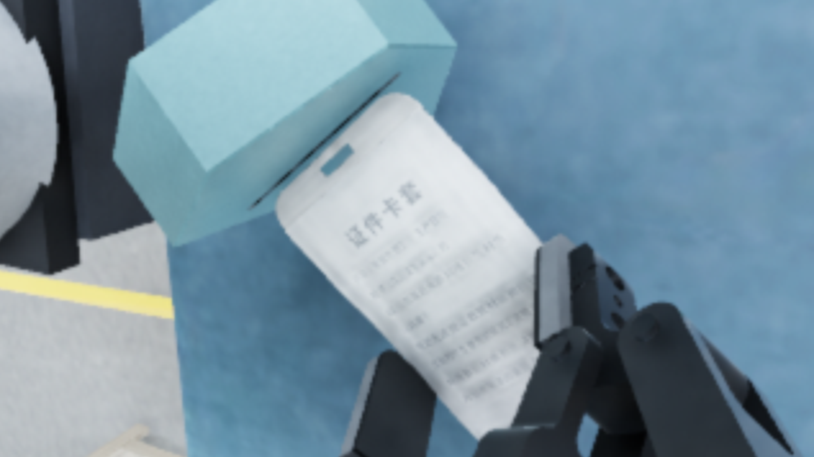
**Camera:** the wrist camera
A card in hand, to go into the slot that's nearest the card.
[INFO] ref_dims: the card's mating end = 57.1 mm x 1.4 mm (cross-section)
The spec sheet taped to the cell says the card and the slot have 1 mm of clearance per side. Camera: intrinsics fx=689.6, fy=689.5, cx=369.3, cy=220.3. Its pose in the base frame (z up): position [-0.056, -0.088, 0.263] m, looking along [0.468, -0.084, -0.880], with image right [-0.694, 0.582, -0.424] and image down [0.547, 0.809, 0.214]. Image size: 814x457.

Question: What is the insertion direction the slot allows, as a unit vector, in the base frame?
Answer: [0.00, -1.00, 0.00]
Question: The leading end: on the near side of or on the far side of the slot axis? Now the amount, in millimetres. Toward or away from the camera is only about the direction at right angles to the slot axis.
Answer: Unclear from this view: probably between 14 mm to the near side and 0 mm. A closer look or another angle would help.
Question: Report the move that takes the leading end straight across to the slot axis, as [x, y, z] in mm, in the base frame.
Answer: [5.9, 0.0, -8.3]
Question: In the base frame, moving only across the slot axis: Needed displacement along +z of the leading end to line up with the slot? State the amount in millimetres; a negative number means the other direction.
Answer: -8
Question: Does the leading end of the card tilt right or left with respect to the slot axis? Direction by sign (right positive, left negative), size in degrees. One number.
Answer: -6.8
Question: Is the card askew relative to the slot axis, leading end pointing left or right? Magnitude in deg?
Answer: 6.8° left
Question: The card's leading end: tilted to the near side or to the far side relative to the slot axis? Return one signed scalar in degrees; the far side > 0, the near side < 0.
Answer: -8.5
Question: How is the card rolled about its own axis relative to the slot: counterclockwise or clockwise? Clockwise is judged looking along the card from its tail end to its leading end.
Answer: counterclockwise
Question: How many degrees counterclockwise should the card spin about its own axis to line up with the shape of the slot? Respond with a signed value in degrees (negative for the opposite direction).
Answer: -3.9
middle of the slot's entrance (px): [318, 147]
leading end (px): [325, 148]
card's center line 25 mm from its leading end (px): [388, 217]
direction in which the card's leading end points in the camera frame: [-0.67, -0.74, -0.06]
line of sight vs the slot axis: 77.8°
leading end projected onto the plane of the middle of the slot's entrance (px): [317, 137]
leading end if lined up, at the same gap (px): [325, 157]
